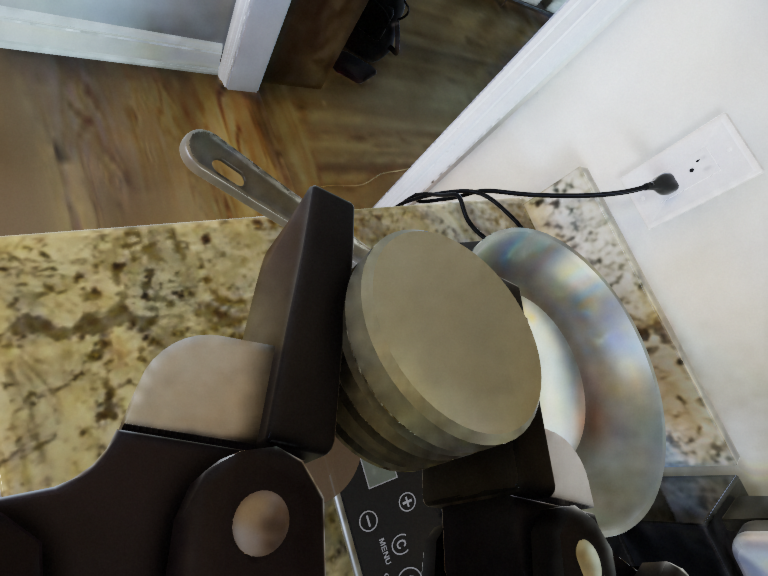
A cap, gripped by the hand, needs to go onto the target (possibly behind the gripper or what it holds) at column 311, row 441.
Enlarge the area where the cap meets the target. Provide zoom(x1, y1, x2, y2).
zoom(170, 226, 520, 576)
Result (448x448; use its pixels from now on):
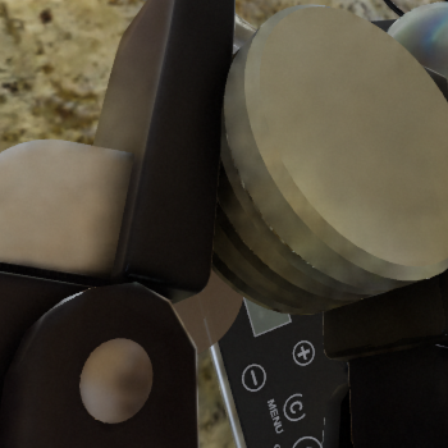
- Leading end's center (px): (284, 181)
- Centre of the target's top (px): (180, 275)
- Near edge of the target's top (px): (106, 301)
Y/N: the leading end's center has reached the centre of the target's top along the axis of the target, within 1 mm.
No
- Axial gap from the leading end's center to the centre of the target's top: 34.5 mm
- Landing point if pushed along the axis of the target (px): (180, 224)
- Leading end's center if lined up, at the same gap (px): (289, 251)
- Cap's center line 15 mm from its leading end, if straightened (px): (360, 149)
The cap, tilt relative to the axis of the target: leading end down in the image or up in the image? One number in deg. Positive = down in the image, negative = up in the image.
+7
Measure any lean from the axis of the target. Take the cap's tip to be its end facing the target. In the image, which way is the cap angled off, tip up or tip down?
Tip down
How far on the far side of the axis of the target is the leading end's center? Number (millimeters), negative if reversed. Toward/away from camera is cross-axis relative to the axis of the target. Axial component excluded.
+2.2
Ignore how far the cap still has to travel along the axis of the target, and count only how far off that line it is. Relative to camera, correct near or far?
Near
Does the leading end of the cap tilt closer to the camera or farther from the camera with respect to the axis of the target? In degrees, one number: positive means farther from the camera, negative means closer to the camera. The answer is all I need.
-7
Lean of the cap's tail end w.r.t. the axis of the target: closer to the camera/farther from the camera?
Farther
